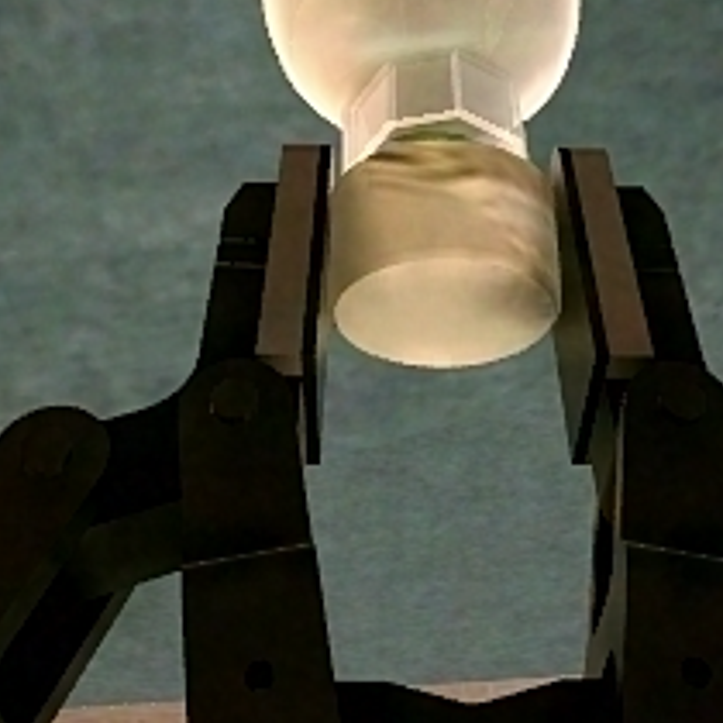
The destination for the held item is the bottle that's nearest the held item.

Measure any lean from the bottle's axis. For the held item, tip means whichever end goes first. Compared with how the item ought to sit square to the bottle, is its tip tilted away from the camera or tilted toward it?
Toward it

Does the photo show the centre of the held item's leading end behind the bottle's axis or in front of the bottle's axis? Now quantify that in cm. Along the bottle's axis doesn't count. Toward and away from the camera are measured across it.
behind, 0.29 cm

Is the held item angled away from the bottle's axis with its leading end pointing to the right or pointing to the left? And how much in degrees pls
right, 2 degrees
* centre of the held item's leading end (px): [442, 208]
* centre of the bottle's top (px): [441, 179]
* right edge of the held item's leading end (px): [555, 205]
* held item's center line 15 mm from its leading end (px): [444, 303]
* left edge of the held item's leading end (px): [330, 211]
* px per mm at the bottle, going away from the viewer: 5.1
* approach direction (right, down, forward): [-0.03, -0.65, 0.76]
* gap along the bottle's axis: 0.29 cm
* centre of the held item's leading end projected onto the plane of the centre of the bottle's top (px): [441, 194]
